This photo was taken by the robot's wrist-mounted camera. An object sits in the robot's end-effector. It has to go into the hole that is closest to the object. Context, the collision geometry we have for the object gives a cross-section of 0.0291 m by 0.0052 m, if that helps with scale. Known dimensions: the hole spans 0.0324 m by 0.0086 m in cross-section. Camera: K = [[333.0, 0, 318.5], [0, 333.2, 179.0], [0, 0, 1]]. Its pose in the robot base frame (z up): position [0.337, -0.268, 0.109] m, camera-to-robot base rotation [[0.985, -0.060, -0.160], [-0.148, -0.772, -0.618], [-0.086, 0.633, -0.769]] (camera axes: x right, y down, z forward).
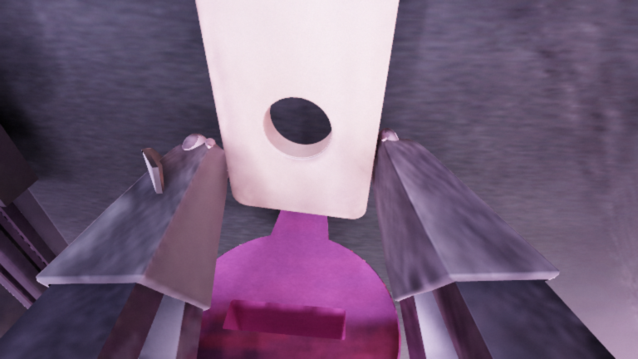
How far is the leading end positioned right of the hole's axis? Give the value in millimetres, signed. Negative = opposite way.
5

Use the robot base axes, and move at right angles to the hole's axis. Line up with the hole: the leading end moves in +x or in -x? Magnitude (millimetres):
-x, 4 mm

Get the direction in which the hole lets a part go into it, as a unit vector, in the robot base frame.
[-0.17, -0.99, 0.00]

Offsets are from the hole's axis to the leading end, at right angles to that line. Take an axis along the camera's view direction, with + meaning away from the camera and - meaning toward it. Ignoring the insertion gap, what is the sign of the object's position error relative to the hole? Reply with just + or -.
+

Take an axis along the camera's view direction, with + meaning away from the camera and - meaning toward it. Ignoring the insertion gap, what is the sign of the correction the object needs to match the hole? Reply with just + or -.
-

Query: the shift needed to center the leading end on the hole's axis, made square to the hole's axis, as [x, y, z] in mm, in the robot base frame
[-3.5, 0.6, 8.8]

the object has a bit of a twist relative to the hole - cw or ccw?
cw

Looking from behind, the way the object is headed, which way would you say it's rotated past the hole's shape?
Clockwise.

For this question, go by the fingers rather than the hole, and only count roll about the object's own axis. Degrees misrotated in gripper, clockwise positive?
+11°

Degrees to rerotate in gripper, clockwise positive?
-11°

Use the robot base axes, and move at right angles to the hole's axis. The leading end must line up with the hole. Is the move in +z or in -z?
+z

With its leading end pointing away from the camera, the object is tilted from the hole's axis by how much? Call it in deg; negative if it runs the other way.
0
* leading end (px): [300, 205]
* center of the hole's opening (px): [285, 318]
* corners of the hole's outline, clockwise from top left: [231, 299], [345, 309], [345, 339], [222, 328]
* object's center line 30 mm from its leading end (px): [298, 75]
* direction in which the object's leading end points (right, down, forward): [-0.02, 0.77, 0.64]
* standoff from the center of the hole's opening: 35 mm
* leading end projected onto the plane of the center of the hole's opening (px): [302, 291]
